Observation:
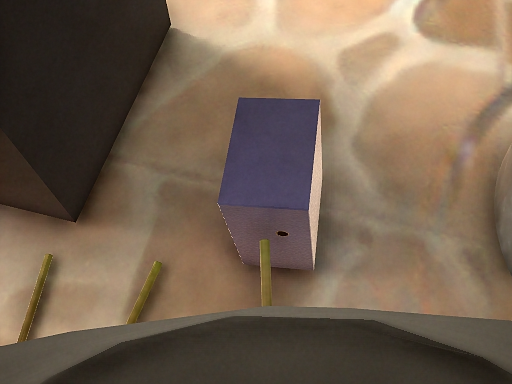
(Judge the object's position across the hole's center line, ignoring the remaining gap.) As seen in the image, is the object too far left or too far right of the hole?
Too far left
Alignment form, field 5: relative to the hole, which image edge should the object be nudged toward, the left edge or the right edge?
Right edge
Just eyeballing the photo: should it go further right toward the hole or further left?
It should go further right.
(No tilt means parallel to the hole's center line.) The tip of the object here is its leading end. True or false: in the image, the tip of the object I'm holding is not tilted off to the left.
False
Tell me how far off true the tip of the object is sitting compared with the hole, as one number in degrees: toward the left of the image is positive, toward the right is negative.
9°
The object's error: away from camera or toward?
Toward the camera.
